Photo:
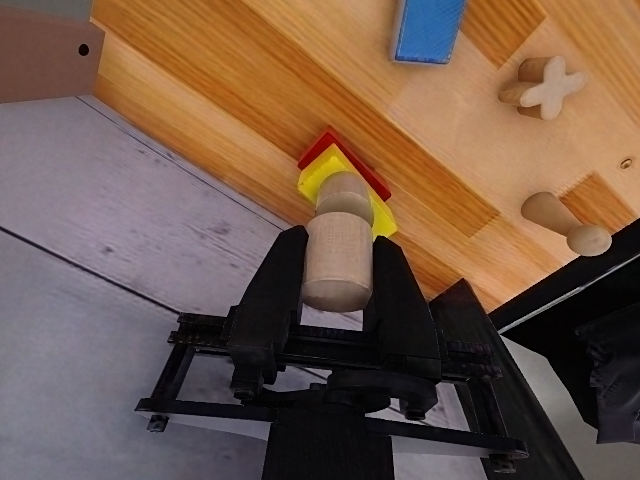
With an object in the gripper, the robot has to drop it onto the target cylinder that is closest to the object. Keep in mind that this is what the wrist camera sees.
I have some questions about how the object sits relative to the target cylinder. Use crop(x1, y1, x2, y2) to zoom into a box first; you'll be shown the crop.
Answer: crop(240, 150, 410, 320)
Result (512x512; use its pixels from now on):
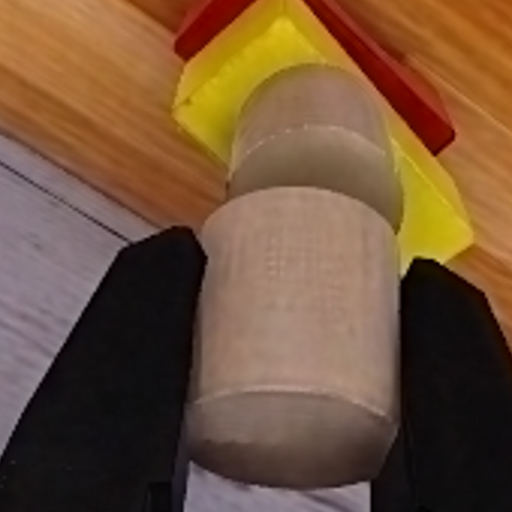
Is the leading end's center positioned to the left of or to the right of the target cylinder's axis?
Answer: Left
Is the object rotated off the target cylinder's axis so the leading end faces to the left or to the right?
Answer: Right
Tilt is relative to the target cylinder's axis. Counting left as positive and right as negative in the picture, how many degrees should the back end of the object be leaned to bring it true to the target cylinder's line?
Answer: -3°
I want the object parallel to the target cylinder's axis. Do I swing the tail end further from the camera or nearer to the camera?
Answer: Nearer
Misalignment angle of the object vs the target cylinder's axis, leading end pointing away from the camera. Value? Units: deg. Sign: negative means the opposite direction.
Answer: -21
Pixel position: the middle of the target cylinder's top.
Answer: (314, 209)
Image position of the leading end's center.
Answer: (297, 252)
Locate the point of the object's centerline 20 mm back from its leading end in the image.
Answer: (291, 374)
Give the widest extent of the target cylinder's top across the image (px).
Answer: 181 px
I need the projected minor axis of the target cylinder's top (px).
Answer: 159 px
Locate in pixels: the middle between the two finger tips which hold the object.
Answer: (294, 301)
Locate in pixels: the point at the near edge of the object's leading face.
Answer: (291, 183)
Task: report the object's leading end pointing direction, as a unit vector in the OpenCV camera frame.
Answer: [0.08, -0.80, 0.59]
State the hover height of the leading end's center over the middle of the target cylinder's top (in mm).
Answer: 13.1 mm
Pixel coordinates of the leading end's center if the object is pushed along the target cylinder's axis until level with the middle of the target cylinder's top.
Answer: (297, 209)
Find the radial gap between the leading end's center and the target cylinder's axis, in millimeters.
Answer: 2.7 mm
